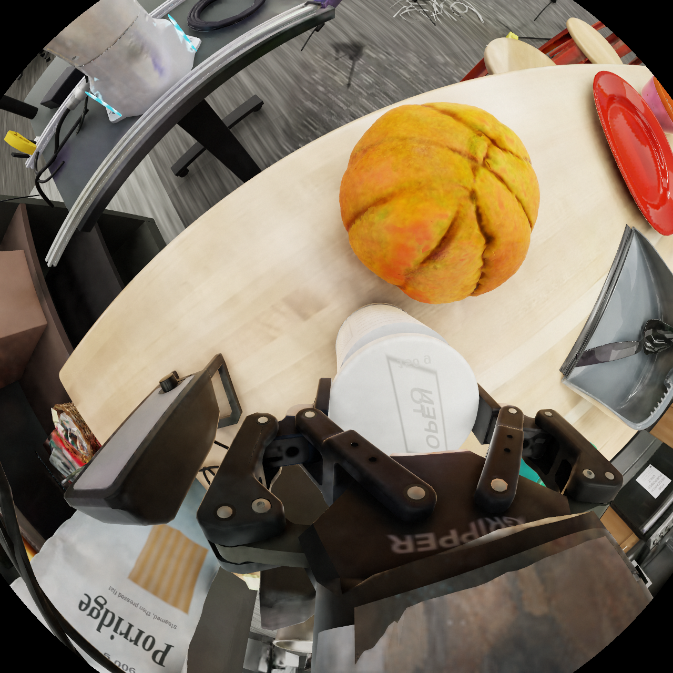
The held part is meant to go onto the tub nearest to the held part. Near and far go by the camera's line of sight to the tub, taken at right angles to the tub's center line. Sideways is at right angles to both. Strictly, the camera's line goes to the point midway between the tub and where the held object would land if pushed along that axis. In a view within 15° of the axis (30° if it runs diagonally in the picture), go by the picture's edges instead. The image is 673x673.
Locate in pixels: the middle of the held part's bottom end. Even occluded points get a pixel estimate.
[403, 407]
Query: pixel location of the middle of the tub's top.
[400, 384]
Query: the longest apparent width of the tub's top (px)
125 px
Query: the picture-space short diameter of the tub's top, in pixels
111 px
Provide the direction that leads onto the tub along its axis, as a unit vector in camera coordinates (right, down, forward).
[0.00, -0.22, 0.97]
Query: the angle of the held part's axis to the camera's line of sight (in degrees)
27 degrees
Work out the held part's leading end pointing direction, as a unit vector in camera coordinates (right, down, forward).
[0.03, -0.17, 0.98]
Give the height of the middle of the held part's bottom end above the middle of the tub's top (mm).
20 mm
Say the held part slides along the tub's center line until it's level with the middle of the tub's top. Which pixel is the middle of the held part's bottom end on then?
[396, 391]
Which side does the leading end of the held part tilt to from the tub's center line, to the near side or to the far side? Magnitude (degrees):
far side, 3 degrees
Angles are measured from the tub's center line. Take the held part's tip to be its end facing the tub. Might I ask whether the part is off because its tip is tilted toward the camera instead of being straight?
No
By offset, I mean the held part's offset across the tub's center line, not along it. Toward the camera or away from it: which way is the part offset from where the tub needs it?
Away
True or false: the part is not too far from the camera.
False
